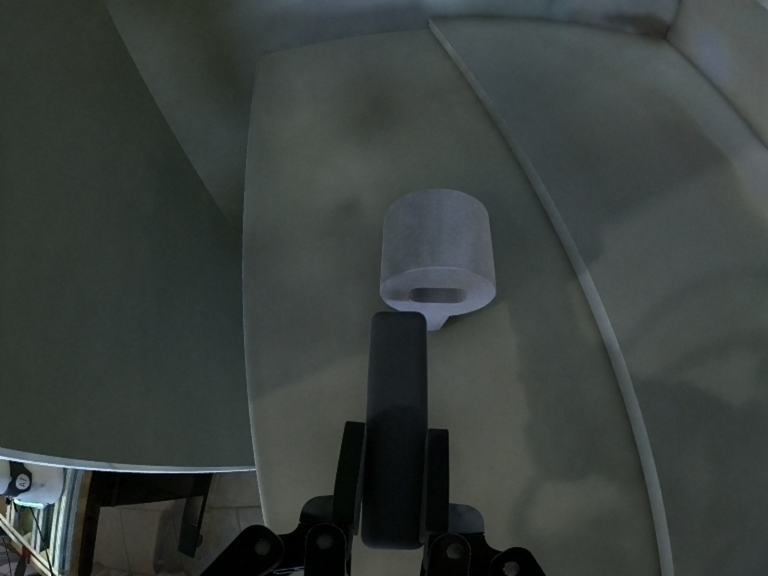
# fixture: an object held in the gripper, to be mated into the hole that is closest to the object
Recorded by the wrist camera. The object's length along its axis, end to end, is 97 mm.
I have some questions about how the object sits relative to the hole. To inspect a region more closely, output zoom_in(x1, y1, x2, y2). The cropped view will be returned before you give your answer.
zoom_in(250, 240, 570, 560)
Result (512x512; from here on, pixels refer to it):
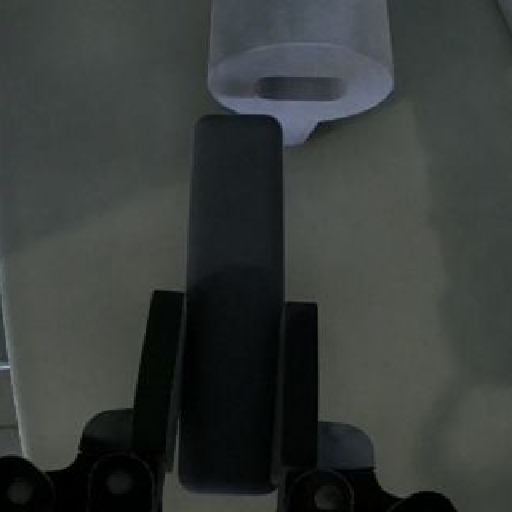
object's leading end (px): (238, 118)
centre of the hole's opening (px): (301, 89)
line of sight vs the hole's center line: 65.9°
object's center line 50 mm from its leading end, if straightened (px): (230, 306)
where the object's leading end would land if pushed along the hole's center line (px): (239, 87)

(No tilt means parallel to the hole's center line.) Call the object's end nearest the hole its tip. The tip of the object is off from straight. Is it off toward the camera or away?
away

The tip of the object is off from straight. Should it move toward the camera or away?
toward

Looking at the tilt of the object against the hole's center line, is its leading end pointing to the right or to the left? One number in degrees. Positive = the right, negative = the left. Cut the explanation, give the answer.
-1.3
